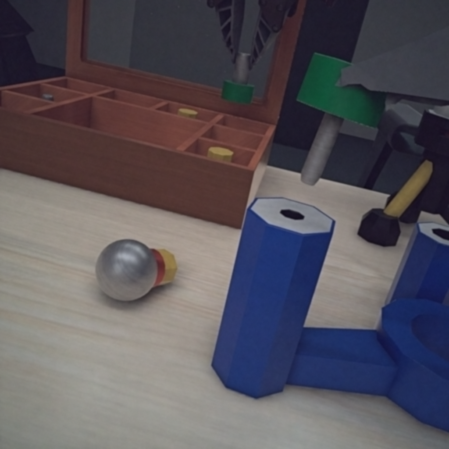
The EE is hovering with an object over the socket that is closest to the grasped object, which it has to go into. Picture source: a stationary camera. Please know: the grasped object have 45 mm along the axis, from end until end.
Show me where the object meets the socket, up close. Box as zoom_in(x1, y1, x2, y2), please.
zoom_in(220, 70, 380, 230)
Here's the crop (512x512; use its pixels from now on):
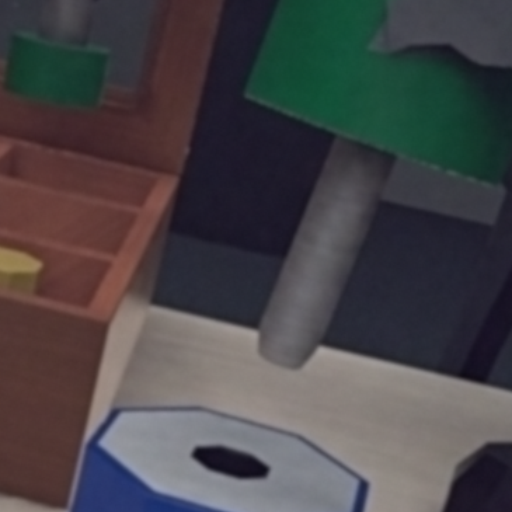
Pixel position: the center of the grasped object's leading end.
(278, 361)
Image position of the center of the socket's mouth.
(230, 461)
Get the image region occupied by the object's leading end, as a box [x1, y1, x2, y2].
[253, 351, 303, 372]
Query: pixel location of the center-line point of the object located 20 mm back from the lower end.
(342, 205)
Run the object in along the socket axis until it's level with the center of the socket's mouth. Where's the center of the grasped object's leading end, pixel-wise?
(244, 484)
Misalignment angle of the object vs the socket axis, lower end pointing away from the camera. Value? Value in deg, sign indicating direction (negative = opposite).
-6
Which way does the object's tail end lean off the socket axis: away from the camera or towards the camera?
Away
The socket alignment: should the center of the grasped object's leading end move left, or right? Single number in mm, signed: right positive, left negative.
-2.4
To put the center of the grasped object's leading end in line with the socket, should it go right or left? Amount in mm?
2.4 mm left
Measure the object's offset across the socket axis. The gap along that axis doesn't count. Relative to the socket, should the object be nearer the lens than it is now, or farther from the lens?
Farther
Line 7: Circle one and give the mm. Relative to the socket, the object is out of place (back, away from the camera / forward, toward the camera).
Forward, toward the camera, 6.3 mm
